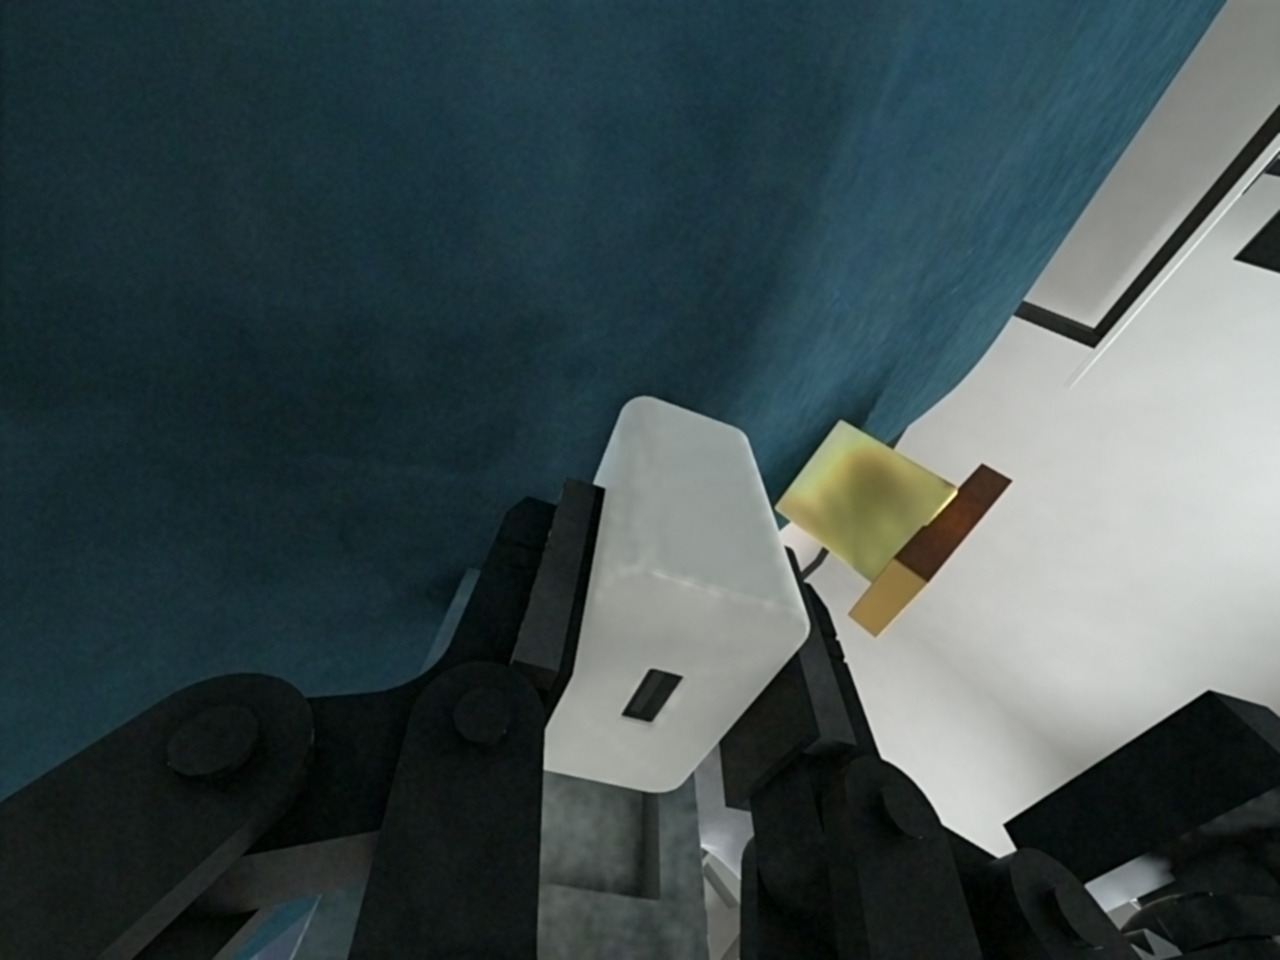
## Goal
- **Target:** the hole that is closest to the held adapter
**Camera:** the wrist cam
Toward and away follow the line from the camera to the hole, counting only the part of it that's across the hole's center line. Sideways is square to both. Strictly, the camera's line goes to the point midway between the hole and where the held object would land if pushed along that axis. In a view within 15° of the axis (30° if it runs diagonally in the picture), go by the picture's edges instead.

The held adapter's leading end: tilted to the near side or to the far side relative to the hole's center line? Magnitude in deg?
far side, 1°
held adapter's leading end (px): [607, 659]
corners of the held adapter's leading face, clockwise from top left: [567, 563], [660, 590], [663, 797], [524, 767]
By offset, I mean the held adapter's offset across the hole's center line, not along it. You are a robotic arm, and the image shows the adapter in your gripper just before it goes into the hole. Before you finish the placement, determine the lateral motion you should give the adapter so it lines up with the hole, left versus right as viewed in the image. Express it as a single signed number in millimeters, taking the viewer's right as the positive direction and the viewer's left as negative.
+5.1 mm
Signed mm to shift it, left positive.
-5.1 mm
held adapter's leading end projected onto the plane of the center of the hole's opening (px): [581, 710]
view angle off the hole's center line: 33°
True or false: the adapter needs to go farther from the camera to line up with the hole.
False
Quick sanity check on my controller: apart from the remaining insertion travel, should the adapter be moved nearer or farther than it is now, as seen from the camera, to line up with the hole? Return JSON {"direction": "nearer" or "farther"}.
{"direction": "nearer"}
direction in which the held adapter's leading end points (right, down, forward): [-0.35, 0.78, 0.52]
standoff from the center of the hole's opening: 19.2 mm
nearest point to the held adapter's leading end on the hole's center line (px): [618, 690]
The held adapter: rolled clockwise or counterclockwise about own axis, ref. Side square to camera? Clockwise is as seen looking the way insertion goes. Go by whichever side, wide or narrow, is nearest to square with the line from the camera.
counterclockwise
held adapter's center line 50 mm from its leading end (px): [705, 477]
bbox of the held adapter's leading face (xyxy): [524, 563, 663, 797]
